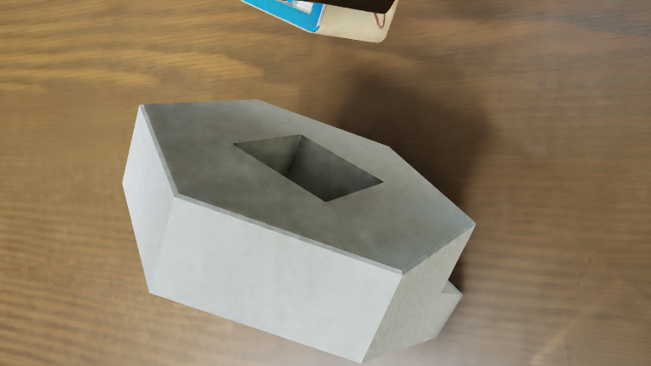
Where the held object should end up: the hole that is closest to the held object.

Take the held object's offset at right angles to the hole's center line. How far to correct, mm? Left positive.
-13 mm
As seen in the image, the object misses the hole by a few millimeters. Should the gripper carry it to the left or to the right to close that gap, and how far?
To the right, 13 mm
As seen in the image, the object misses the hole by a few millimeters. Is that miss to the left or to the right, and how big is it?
To the left, 13 mm
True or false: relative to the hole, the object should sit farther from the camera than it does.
False
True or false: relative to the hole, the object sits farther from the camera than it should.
True
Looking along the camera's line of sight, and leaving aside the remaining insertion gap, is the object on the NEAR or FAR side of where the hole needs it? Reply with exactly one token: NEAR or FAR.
FAR
